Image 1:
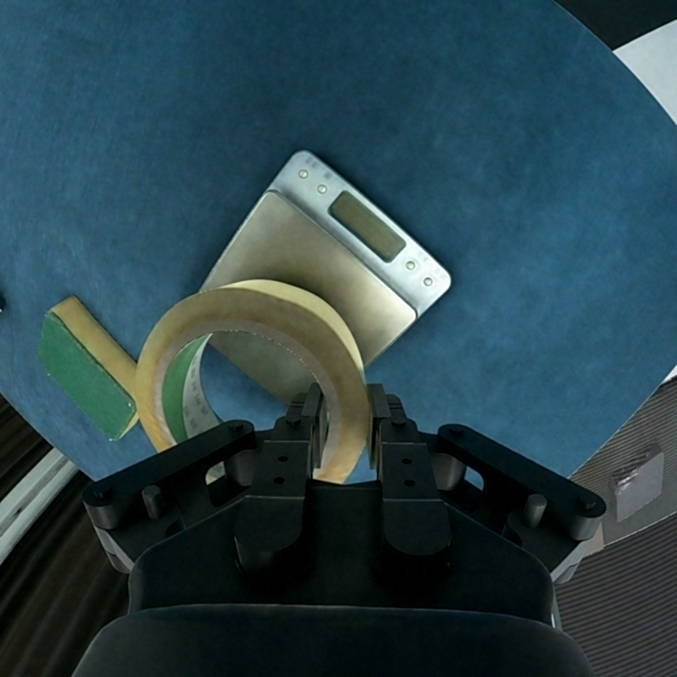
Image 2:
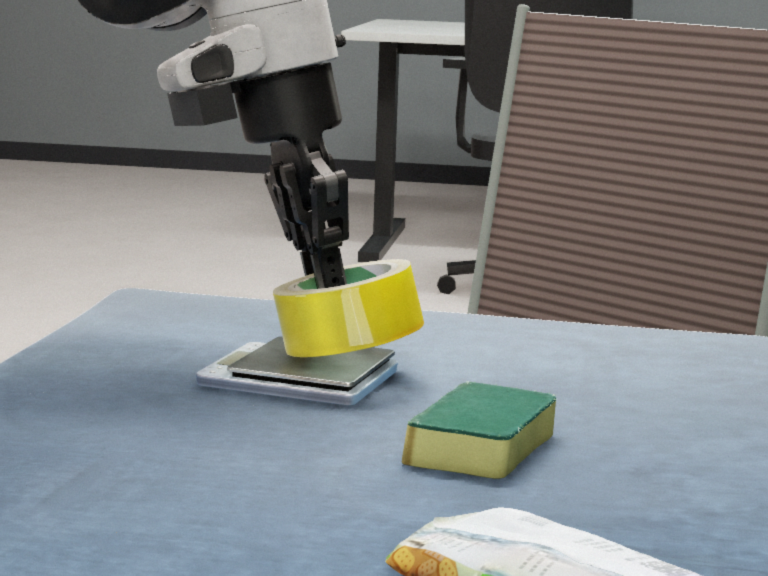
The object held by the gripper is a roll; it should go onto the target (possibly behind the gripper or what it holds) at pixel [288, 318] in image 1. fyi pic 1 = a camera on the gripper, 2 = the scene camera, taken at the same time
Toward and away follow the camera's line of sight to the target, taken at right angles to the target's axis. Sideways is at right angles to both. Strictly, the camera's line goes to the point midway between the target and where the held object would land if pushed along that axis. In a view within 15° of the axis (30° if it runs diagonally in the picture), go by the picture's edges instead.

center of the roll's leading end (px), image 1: [263, 379]
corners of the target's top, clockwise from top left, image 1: [269, 184], [423, 316], [307, 423], [180, 321]
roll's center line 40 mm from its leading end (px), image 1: [243, 411]
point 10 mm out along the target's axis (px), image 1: [282, 325]
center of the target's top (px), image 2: [313, 358]
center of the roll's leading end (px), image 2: [355, 337]
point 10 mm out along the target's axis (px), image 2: [313, 345]
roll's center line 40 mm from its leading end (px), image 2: [344, 284]
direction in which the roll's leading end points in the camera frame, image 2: [0.20, 0.97, 0.16]
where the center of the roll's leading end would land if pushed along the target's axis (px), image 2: [355, 359]
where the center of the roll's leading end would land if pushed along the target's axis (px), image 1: [274, 364]
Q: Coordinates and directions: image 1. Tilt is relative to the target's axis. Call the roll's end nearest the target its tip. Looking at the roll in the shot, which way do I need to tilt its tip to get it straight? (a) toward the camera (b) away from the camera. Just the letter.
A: a
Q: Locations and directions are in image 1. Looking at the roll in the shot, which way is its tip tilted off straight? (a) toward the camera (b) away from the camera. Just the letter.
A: b
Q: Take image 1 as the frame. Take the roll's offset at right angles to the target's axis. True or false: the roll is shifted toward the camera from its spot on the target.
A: False
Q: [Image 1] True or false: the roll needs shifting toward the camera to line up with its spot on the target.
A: True
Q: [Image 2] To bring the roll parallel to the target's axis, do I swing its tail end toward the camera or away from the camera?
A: toward
